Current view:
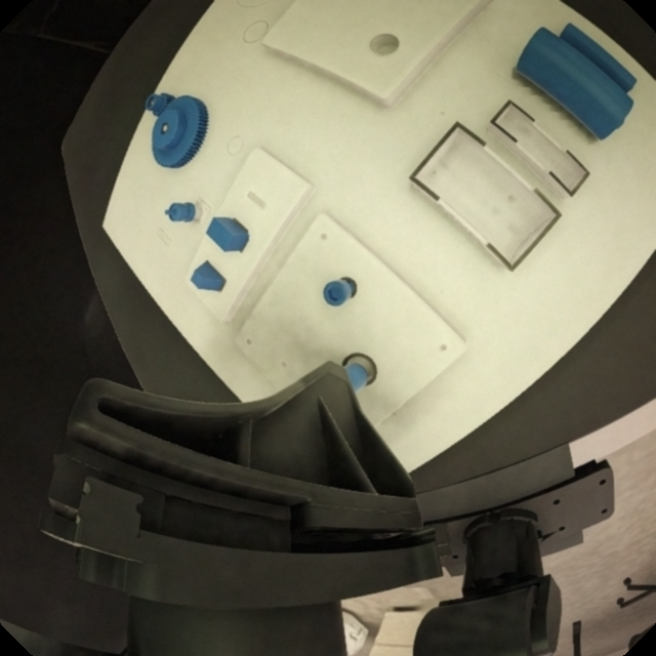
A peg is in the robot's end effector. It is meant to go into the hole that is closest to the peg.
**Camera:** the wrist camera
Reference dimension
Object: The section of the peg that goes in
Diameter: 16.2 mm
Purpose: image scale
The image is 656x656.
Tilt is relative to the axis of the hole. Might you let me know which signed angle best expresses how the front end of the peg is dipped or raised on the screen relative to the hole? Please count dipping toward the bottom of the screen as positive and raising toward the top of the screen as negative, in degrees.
+8°
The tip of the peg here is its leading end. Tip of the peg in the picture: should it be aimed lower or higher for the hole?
higher
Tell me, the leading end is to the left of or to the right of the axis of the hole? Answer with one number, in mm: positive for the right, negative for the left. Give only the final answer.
-0.9
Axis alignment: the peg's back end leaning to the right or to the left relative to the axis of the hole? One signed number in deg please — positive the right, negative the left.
-6
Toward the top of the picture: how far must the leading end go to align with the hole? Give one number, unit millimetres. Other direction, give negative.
1.7
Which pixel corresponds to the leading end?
x=355, y=376
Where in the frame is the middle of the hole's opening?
x=359, y=370
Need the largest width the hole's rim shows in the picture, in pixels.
29
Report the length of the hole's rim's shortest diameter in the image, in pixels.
25
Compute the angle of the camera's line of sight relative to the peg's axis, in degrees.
28
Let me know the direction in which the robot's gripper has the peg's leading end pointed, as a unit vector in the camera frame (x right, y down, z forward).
[0.47, -0.13, 0.87]
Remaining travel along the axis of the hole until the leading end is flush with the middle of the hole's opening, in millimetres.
5.3 mm
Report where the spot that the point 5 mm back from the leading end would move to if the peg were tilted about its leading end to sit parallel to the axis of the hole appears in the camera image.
x=352, y=379
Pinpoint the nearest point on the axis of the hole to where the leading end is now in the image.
x=356, y=373
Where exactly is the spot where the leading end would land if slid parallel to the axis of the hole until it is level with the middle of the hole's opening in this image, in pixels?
x=358, y=372
